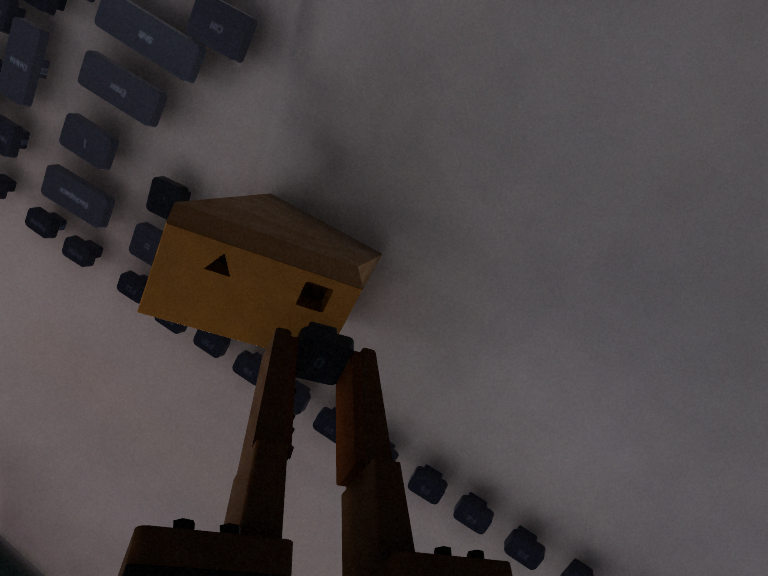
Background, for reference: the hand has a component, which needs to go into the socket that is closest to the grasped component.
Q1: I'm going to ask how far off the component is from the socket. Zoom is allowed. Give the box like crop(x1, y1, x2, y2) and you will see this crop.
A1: crop(250, 260, 370, 380)
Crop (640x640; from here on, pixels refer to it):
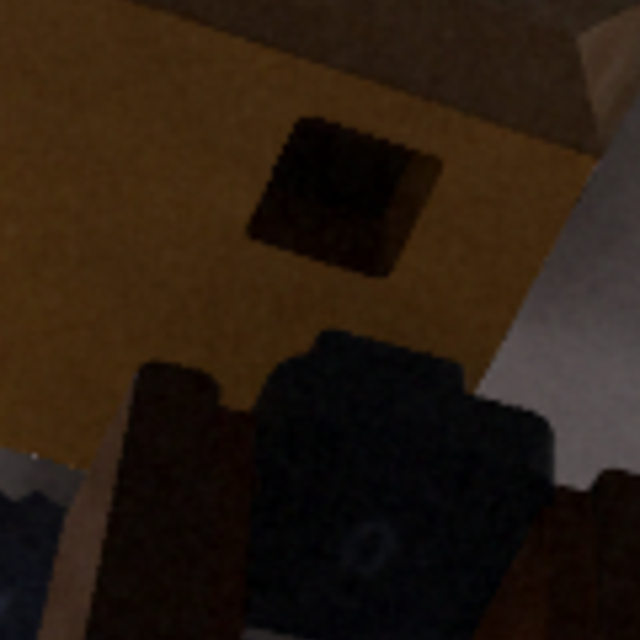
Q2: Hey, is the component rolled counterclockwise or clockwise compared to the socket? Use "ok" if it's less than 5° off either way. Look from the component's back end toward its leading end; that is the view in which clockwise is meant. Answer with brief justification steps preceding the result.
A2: Across its leading end, its midline runs from [293, 382] to [438, 421]
Matched to the socket, that would run from [293, 381] to [437, 422]
So it's rolled about 1° counterclockwise
Answer: ok
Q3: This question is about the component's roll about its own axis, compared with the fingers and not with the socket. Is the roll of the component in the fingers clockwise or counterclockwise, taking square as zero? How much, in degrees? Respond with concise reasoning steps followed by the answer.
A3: Across its leading end, its midline runs from [293, 382] to [438, 421]
Square in the fingers, that would run from [292, 384] to [439, 419]
So it's rolled about 2° clockwise
Answer: clockwise, 2°
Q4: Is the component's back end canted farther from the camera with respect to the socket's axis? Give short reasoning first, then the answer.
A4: If it were straight, the component would be seen about 36° from end-on
It's seen about 40° from end-on
Its back end leans 40 - 36 = 4° farther from the camera, so its leading end points closer to the camera
Answer: yes
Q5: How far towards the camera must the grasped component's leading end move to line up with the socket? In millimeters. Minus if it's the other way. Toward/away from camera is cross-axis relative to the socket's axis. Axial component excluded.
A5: 0.5
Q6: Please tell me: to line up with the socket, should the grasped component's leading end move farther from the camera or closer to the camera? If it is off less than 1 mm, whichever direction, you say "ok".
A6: ok
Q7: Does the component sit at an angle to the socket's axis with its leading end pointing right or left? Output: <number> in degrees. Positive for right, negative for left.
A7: 0
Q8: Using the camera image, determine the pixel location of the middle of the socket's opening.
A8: [344, 198]
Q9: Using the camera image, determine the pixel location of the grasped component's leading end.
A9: [366, 402]
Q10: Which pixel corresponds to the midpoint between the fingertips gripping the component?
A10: [368, 509]
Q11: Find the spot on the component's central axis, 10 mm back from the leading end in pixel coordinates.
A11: [375, 525]
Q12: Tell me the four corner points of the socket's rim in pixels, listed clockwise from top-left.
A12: [301, 111], [448, 160], [386, 282], [241, 237]
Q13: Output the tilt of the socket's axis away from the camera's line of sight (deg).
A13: 32°
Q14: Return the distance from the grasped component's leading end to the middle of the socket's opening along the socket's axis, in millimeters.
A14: 20.3 mm
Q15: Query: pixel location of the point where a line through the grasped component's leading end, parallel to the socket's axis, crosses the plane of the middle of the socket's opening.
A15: [349, 205]
